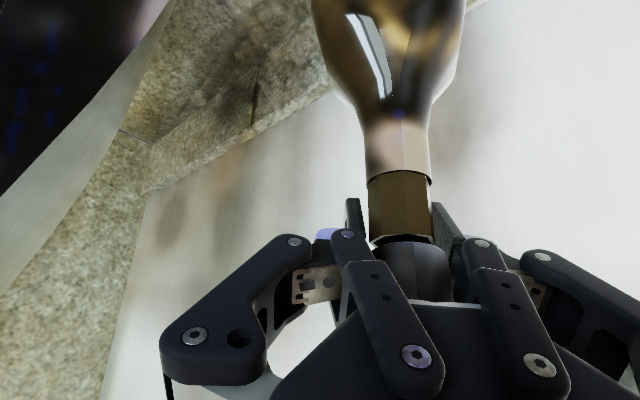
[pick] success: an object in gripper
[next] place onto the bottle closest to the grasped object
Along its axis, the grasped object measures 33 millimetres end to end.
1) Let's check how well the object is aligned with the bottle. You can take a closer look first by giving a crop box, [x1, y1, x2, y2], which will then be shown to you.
[330, 190, 460, 320]
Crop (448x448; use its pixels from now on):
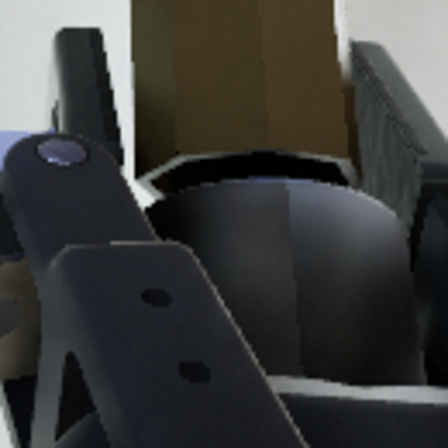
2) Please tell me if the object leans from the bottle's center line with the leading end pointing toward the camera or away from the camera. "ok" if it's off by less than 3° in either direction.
Away
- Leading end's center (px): [260, 231]
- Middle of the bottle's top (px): [248, 183]
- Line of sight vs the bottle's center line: 73°
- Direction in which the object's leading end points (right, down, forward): [0.07, -0.85, 0.53]
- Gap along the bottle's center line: 6 mm
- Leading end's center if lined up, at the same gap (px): [251, 231]
